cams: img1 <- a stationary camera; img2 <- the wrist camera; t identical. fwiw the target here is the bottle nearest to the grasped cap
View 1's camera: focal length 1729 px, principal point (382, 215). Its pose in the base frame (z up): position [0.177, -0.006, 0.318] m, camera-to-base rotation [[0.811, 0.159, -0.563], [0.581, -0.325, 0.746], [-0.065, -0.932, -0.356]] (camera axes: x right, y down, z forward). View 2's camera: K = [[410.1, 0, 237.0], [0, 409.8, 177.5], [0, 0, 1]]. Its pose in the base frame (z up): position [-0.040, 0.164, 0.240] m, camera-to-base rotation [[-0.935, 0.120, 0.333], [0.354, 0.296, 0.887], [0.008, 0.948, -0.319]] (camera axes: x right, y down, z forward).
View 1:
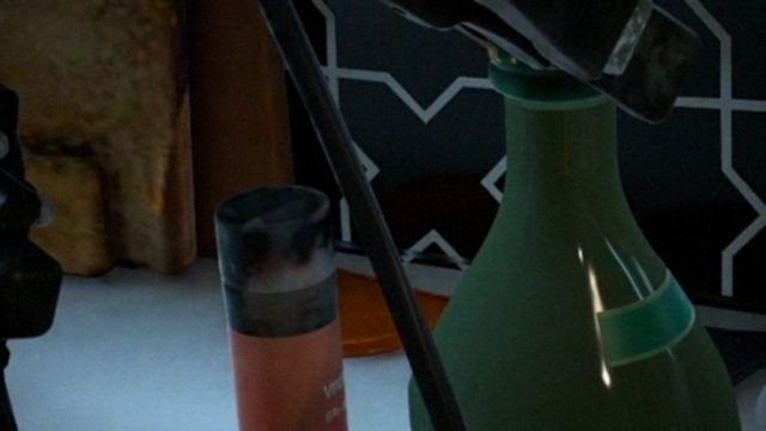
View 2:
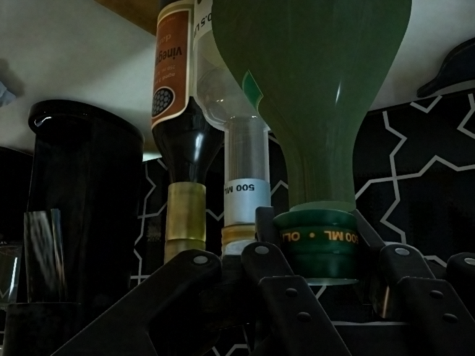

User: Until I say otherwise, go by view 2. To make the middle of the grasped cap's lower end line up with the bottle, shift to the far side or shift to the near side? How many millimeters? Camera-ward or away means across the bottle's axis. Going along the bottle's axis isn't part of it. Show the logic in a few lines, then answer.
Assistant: View 2: leading end at (313, 218), bottle at (322, 209)
View 1: leading end at (558, 82), bottle at (559, 93)
Let g be the gap along the axis, d the offset away from view 2's camera, and s the offset to the right in view 2
s ≈ -3.6 mm
In view 2 it looks 3.1 mm out along the axis: 0.97 g + 0.24 d = 3.1
In view 1 it looks -0.1 mm across the axis (right is positive): 0.64 d - 0.77 s = -0.1
Solving: g = 4.3 mm, d = -4.5 mm
Final answer: 4.5 mm to the far side
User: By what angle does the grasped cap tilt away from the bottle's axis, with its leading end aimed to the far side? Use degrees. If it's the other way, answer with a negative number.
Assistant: 1
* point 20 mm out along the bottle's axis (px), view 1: (557, 7)
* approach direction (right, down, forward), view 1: [0.06, 0.93, 0.36]
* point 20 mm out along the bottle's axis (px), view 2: (326, 262)
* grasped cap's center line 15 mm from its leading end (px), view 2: (315, 259)
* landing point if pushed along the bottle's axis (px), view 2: (312, 207)
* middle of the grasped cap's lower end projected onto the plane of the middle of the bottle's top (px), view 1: (559, 101)
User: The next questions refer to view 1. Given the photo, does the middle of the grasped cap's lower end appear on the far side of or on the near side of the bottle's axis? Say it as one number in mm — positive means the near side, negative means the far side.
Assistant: 5.7
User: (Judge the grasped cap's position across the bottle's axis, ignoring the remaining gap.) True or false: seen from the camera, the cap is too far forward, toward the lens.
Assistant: True
